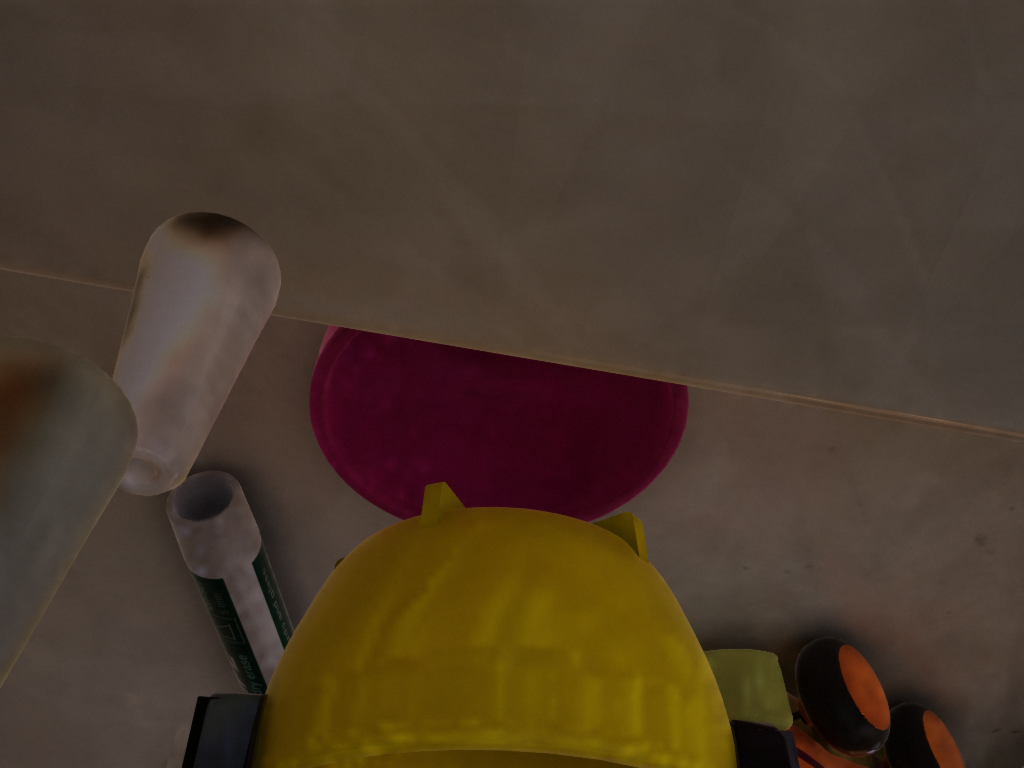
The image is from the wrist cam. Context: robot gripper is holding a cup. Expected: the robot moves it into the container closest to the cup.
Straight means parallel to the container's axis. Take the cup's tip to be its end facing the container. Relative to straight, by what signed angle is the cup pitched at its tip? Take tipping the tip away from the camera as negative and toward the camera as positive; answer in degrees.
+10°
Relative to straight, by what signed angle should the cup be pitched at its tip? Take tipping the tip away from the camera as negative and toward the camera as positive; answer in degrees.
-10°
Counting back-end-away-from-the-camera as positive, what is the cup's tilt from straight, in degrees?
10 degrees
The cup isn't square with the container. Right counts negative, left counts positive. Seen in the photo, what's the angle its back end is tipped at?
2°
